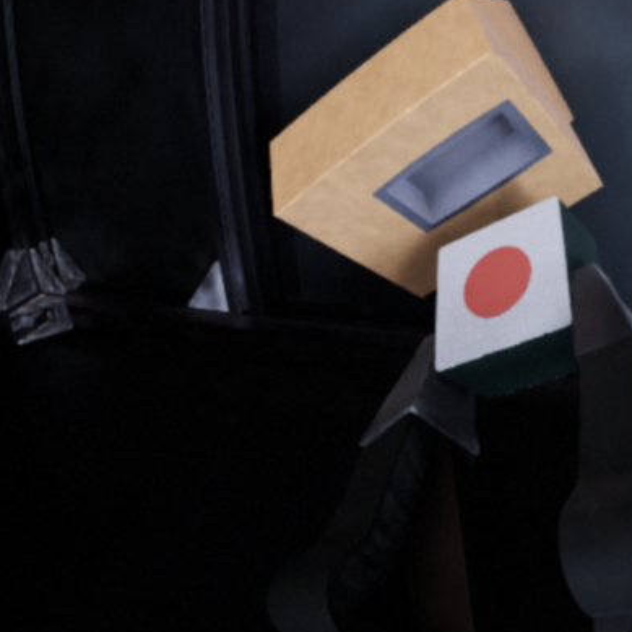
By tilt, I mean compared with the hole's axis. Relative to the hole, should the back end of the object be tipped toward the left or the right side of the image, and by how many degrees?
Toward the right side, 14 degrees
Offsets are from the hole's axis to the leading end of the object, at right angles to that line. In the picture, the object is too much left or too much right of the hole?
Too much right
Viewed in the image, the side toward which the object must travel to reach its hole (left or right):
Left
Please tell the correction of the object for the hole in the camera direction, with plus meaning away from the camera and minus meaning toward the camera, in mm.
-12 mm
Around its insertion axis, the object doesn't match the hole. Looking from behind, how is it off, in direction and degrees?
Counter-clockwise by 2°
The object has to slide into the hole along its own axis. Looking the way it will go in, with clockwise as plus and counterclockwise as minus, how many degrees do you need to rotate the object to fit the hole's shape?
+2°
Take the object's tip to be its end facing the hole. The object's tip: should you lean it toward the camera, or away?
toward
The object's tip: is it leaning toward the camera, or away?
away
